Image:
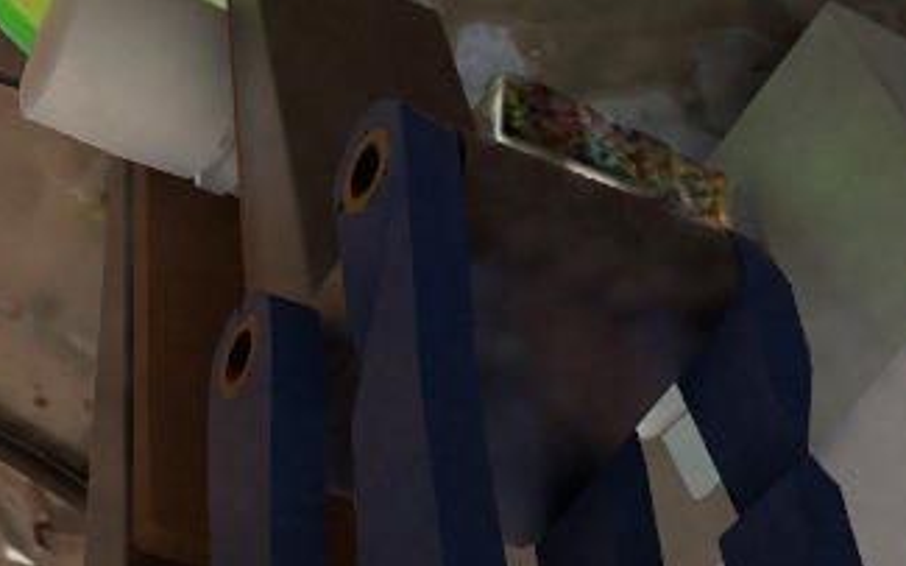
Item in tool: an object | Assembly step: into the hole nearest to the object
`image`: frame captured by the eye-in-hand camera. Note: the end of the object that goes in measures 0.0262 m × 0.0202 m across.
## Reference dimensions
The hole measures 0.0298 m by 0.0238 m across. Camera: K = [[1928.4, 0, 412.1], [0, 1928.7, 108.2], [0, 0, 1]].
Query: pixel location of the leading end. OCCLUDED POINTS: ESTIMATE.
[695, 313]
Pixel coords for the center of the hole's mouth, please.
[714, 344]
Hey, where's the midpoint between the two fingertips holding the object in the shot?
[273, 110]
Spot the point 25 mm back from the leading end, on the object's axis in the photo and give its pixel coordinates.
[497, 231]
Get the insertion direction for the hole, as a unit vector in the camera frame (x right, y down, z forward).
[0.84, 0.38, 0.38]
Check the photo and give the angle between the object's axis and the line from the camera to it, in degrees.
61
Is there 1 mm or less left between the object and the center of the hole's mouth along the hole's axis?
yes
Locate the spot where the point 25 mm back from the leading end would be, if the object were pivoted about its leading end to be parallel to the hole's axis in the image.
[504, 231]
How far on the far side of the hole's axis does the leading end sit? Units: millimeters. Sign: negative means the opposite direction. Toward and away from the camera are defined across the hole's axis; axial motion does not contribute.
4.1
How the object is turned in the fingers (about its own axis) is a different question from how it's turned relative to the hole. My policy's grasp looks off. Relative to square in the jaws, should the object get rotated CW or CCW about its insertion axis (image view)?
CCW
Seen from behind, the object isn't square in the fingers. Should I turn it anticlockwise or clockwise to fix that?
anticlockwise
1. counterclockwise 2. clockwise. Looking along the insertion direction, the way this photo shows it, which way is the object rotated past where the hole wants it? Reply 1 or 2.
2
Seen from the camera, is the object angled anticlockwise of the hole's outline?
No
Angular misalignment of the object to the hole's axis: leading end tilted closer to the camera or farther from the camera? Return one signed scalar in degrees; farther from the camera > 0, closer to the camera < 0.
-4
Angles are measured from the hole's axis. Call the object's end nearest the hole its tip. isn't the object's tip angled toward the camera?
yes
